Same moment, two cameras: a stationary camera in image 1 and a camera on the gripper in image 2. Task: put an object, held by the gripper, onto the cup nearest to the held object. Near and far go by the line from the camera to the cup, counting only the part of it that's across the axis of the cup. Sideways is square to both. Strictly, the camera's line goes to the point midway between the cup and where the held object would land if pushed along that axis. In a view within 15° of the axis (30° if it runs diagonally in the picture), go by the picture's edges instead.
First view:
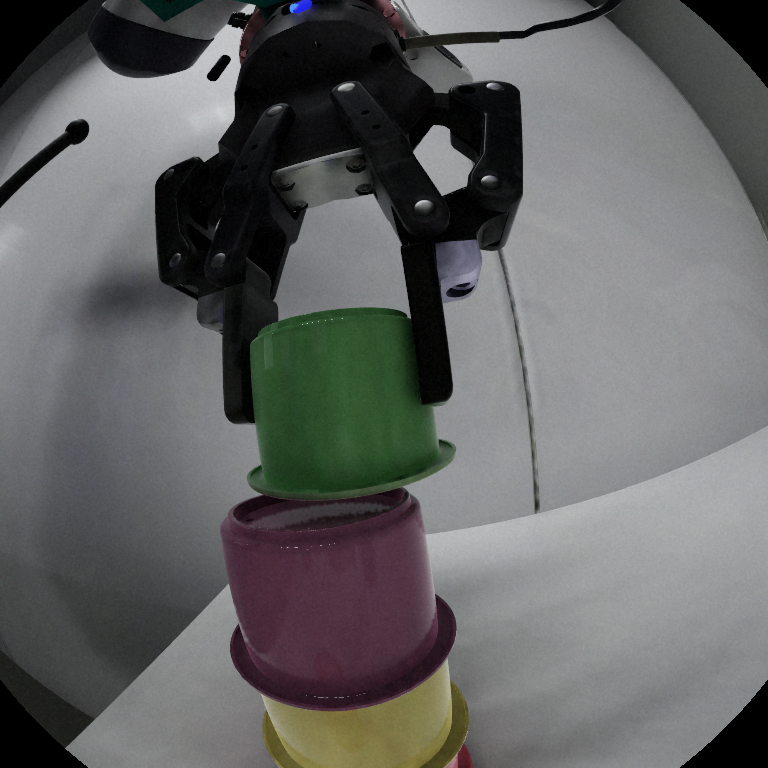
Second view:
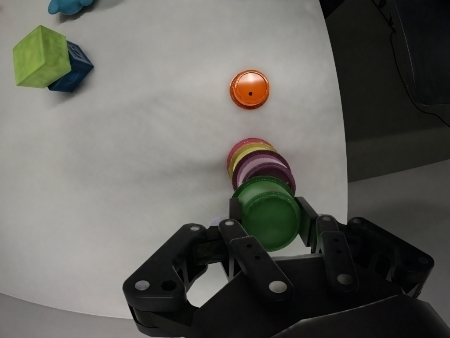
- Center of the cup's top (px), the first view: [317, 500]
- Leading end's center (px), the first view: [351, 466]
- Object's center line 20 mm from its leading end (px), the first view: [340, 391]
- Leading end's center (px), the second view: [263, 208]
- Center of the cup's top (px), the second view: [269, 191]
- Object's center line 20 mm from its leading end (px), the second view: [267, 216]
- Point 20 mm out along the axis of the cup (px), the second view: [274, 199]
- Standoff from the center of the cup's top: 5.7 mm
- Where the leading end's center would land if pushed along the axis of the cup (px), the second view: [261, 206]
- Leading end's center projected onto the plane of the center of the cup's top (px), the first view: [354, 487]
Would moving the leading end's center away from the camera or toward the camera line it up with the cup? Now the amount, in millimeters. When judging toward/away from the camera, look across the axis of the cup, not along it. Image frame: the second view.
9.0 mm toward
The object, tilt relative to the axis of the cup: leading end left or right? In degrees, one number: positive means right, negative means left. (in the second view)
-3
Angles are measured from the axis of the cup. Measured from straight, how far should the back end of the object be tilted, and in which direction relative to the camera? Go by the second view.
5°, away from the camera
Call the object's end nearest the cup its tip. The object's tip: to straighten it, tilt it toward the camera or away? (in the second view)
Toward, by 5°.
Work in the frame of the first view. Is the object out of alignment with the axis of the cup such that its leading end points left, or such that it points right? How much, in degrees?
2° right
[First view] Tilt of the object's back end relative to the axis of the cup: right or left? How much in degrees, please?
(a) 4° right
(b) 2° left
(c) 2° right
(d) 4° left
b
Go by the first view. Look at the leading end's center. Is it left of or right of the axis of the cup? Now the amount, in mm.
9.5 mm right
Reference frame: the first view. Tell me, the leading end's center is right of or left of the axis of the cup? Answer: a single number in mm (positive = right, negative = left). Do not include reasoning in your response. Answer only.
9.5
